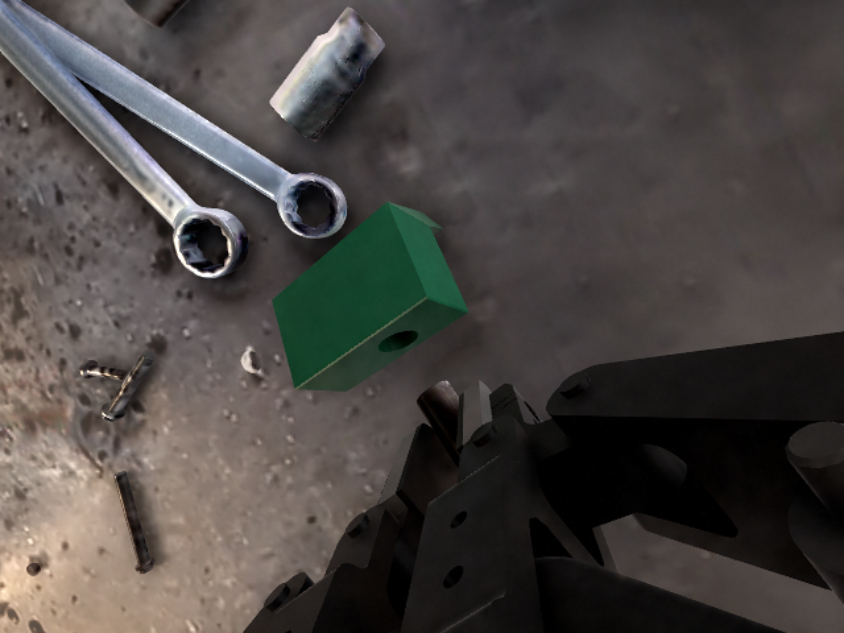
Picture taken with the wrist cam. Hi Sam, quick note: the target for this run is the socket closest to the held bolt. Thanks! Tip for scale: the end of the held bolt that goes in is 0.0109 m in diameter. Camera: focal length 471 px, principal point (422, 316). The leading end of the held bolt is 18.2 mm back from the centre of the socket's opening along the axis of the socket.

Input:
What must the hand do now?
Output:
Swing the held bolt's back end 12° left and 2° farther from the camera, pivoting on its leading end. Shift the held bolt 4 mm left. Then slide it straight in.
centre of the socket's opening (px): (398, 341)
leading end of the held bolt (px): (432, 392)
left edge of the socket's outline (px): (377, 349)
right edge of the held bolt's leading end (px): (448, 381)
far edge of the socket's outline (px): (401, 348)
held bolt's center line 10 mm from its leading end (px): (451, 421)
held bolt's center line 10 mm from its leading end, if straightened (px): (444, 425)
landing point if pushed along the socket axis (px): (410, 337)
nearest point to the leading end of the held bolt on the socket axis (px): (419, 397)
